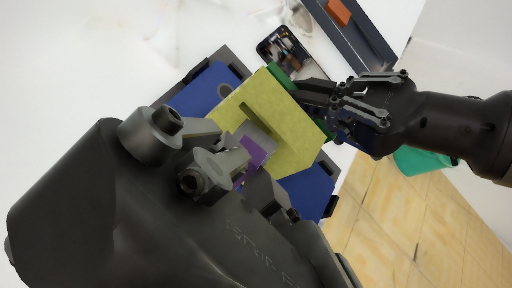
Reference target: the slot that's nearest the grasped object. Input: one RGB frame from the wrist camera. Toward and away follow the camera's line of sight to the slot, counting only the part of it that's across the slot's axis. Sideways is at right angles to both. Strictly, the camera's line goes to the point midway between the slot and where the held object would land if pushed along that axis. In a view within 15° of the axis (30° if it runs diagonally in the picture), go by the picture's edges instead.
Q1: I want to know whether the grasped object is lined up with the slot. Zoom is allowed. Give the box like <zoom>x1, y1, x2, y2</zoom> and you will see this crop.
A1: <zoom>200, 90, 310, 200</zoom>
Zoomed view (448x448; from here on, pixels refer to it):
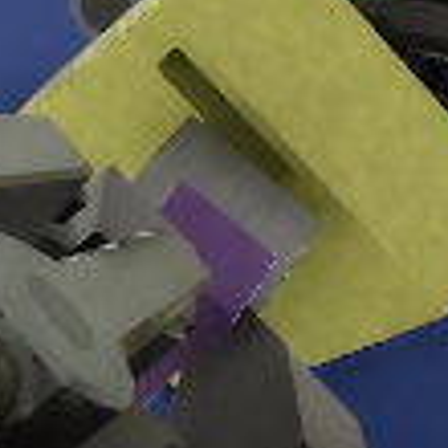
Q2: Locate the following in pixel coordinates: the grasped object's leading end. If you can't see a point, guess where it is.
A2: (250, 175)
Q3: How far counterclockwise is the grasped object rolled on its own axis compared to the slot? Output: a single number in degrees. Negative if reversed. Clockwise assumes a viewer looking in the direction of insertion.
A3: +11
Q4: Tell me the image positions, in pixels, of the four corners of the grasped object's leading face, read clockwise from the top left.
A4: (192, 110), (324, 221), (307, 237), (177, 130)
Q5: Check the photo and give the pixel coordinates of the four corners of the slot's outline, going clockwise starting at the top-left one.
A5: (153, 64), (177, 45), (301, 179), (274, 194)
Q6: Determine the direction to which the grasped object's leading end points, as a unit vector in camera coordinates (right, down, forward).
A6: [0.47, -0.61, 0.64]
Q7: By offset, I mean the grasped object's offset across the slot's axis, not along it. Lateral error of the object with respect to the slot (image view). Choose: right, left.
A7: Right
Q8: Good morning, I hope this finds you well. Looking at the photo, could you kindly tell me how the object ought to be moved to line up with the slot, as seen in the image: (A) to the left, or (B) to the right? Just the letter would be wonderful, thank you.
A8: A
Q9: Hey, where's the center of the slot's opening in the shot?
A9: (227, 122)
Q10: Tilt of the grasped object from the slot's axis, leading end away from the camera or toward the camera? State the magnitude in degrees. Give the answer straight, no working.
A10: Away, 2 degrees
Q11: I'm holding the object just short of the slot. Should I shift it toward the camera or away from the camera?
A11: I should shift it toward the camera.
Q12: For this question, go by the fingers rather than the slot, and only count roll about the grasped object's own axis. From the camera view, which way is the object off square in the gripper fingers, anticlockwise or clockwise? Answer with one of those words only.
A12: anticlockwise
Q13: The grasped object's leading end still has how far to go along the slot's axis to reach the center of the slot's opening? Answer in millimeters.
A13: 2.1 mm
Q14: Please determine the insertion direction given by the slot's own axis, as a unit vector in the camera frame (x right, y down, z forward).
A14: [0.48, -0.63, 0.61]
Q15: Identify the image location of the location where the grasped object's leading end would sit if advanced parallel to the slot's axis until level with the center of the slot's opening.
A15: (256, 167)
